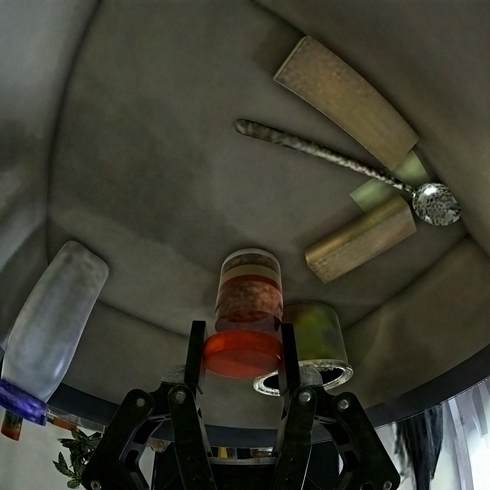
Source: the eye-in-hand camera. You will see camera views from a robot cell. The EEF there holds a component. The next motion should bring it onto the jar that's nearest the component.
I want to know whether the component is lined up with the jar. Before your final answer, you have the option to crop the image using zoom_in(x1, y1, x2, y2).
zoom_in(160, 260, 310, 410)
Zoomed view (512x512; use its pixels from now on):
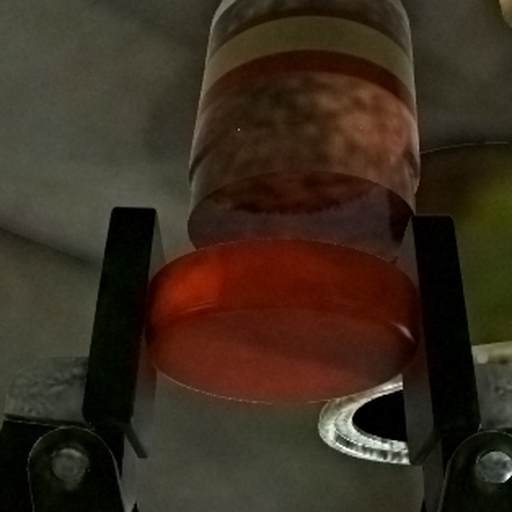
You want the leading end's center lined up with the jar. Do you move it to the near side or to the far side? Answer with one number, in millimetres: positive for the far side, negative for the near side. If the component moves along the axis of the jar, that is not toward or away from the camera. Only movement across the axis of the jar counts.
3
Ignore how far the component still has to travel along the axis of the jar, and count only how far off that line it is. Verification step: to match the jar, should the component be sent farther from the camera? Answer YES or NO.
YES
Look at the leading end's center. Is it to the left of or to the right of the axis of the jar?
Left
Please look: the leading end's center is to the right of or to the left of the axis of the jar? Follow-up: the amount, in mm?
Left, 3 mm
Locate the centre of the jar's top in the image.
(301, 234)
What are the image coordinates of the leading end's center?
(281, 303)
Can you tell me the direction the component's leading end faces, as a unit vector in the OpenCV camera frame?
[0.01, -0.63, 0.77]
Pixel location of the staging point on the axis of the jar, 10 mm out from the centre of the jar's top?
(301, 284)
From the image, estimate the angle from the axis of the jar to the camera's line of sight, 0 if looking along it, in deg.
60°
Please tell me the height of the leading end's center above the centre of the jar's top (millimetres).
15 mm
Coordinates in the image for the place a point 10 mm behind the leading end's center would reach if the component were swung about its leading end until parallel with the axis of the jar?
(280, 360)
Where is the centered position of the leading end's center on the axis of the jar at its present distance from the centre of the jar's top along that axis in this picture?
(301, 310)
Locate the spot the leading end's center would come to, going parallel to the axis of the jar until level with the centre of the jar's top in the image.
(283, 226)
